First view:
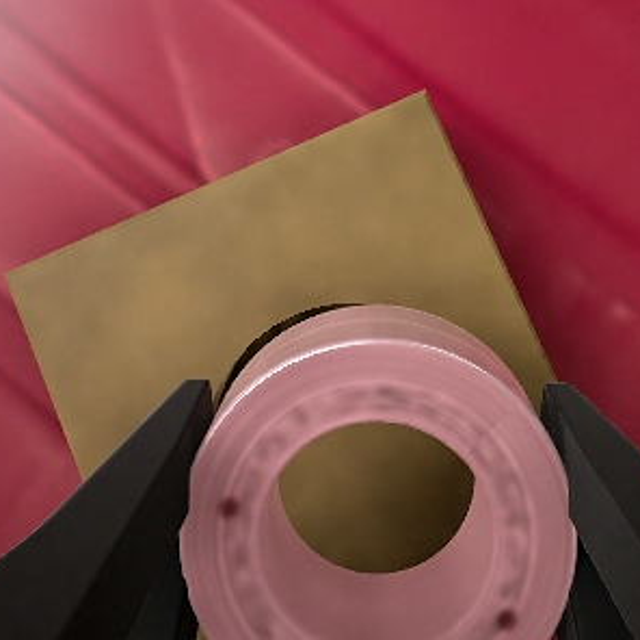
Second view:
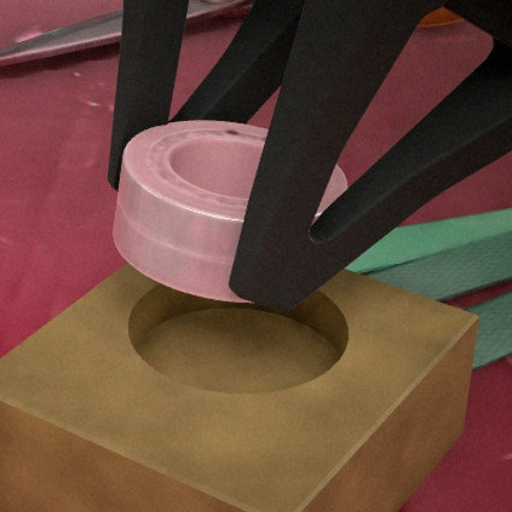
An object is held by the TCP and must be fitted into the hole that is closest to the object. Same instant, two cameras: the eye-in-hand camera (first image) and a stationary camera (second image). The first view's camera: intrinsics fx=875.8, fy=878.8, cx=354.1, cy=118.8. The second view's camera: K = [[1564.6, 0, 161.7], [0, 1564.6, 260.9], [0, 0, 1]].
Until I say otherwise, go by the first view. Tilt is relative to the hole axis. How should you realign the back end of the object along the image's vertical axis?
Tilt it up
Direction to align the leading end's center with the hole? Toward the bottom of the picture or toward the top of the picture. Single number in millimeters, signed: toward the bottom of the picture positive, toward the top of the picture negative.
2
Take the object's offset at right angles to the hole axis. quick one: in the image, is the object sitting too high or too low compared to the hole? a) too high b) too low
a
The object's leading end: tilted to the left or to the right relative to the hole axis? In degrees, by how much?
1° right
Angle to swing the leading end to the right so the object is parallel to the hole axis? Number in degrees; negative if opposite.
-1
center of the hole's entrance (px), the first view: [351, 456]
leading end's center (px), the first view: [376, 473]
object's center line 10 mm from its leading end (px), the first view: [376, 510]
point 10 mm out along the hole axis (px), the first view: [351, 476]
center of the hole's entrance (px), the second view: [237, 327]
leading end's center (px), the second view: [222, 246]
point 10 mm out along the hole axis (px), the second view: [239, 283]
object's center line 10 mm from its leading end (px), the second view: [230, 199]
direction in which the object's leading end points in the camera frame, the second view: [-0.13, 0.87, 0.48]
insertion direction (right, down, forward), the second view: [-0.01, 0.85, 0.53]
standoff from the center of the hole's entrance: 17 mm
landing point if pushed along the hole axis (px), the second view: [219, 322]
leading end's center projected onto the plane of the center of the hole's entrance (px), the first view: [373, 440]
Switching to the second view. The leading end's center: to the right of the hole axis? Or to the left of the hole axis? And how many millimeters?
4 mm left
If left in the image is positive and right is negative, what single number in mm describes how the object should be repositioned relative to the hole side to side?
-4 mm
